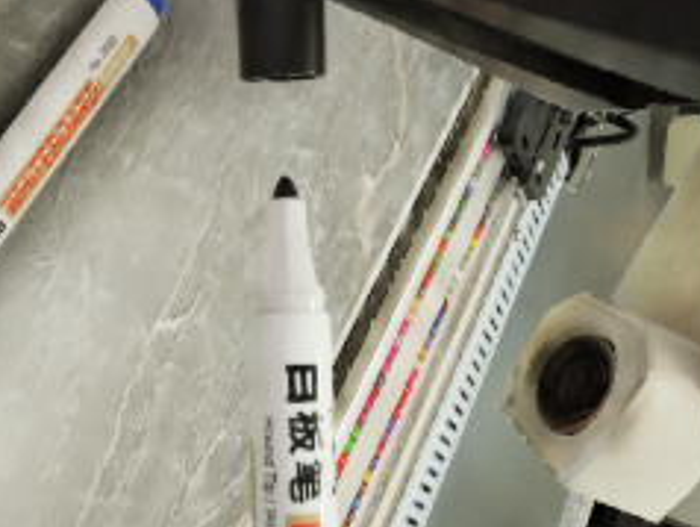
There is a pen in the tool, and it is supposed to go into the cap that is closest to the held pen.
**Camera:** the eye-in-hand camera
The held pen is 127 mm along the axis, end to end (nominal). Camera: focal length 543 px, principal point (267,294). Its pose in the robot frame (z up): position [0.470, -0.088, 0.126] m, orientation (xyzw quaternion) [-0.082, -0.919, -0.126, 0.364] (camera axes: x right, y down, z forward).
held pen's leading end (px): (284,175)
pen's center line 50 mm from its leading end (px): (293,476)
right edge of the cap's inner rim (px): (320,76)
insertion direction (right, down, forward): [-0.04, -0.95, -0.31]
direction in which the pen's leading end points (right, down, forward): [-0.02, -1.00, 0.08]
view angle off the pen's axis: 72.9°
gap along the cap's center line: 1.5 cm
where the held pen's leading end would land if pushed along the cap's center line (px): (281,78)

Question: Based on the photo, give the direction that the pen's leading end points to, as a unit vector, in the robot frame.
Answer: [-0.28, -0.93, -0.25]

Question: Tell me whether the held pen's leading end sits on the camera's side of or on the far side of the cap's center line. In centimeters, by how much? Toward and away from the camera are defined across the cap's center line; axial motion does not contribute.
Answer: Hard to tell from this view: probably between 1.8 cm to the camera's side and 1.0 cm to the far side. I'd look again from closer, or from another side.

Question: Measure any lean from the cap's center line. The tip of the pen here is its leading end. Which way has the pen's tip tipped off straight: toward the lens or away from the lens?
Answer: Away from the lens, by 22.6°.

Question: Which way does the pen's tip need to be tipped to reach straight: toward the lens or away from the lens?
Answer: Toward the lens, by 22.6°.

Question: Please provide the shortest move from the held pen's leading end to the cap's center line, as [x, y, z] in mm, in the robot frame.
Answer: [-0.7, 0.0, -0.5]

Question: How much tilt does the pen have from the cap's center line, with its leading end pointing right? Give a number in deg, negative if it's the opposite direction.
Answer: 0.3

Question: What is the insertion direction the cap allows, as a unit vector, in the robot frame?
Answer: [0.00, -1.00, 0.02]

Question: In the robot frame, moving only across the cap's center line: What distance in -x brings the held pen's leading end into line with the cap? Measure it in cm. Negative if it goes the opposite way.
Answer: 0.1
